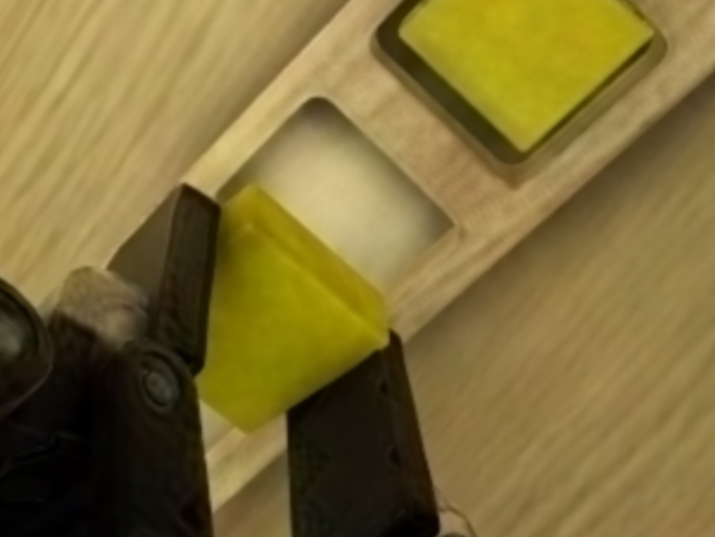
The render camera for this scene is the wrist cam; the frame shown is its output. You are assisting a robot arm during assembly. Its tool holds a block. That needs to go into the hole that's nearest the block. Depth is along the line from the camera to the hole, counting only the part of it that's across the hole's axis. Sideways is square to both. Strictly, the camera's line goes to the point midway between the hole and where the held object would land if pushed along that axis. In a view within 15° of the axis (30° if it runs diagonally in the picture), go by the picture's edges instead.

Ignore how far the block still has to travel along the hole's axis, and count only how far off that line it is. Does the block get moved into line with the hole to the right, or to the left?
right

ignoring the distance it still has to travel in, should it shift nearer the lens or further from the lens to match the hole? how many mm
nearer the lens, 3.6 mm

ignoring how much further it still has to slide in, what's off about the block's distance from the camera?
it's too far

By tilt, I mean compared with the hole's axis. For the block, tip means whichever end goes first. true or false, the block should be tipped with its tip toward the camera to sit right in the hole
false

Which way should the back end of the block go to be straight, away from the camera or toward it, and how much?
Toward the camera, 12 degrees.

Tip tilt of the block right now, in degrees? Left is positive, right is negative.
+17°

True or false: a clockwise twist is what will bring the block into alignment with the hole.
False

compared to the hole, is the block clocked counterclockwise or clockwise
clockwise

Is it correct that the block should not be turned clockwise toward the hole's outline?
Yes
